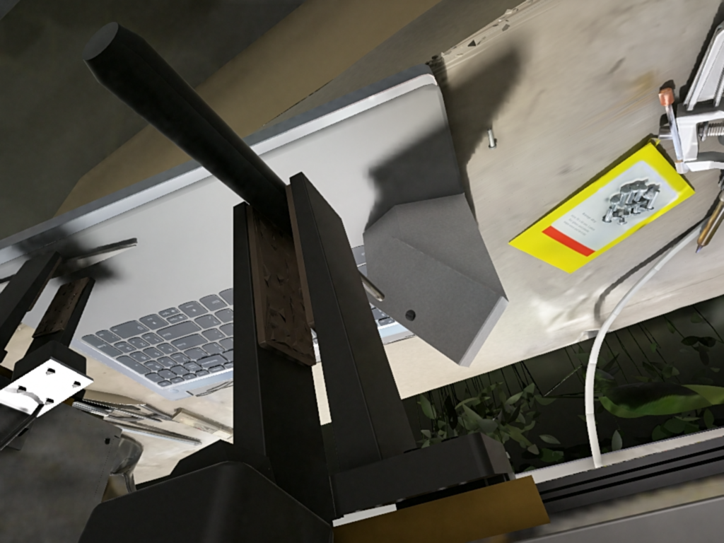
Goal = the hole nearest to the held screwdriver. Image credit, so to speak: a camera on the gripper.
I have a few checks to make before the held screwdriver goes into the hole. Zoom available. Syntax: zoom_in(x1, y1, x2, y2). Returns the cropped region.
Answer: zoom_in(320, 250, 420, 350)
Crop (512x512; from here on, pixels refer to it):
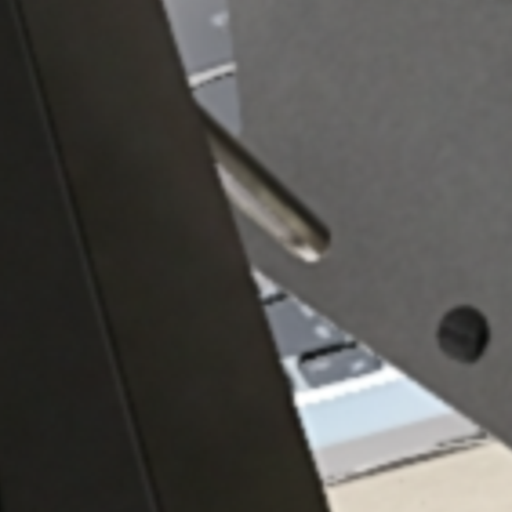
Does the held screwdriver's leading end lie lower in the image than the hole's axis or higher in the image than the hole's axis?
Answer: Higher
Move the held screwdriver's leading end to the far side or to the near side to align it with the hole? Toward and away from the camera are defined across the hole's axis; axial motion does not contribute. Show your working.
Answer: Leading end at (328, 255), hole at (463, 335)
Gap along the axis ≈ 21.1 mm
Pushed straight in, it lands at (418, 293)
Its miss has a component of 57.4 px to the far side
Scale that way ≈ 8.79 px/mm
Offset = 57.4 / 8.79 = 6.5 mm
Final answer: Near side
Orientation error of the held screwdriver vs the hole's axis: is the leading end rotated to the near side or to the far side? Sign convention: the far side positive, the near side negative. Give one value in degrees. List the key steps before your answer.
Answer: Leading end at (328, 255)
20 mm back along its center line: (248, 182)
If it were straight, that would be at (225, 211)
The difference has a component of 8.7 px to the near side
At about 9.66 px/mm, that's 8.7 / 9.66 = 0.9 mm
Its rear end leans asin(0.9 / 20) = 3° that way, so its leading end points to the far side
Final answer: 3
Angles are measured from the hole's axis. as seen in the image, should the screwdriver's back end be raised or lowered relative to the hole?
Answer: it should be lowered.
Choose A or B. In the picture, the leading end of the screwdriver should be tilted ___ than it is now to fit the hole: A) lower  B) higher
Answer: B
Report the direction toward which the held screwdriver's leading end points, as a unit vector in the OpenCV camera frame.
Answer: [0.39, 0.38, 0.84]
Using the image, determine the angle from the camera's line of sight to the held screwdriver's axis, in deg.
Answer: 28°
